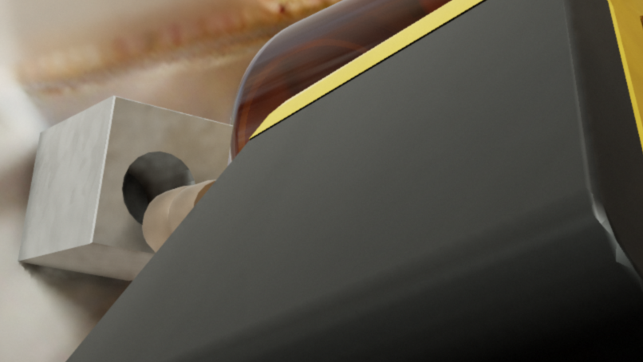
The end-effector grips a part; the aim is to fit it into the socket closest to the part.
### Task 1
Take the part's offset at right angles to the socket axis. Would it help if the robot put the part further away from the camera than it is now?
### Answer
Yes

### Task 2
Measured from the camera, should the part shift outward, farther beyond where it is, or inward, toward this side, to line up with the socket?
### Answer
Outward

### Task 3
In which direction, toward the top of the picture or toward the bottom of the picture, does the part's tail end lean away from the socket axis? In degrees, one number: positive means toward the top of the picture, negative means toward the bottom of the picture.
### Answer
0
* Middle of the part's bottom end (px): [164, 228]
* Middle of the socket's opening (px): [159, 190]
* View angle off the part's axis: 24°
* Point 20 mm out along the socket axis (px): [204, 177]
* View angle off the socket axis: 24°
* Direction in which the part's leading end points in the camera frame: [-0.52, 0.17, 0.84]
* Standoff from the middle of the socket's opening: 1.7 mm
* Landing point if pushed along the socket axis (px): [160, 229]
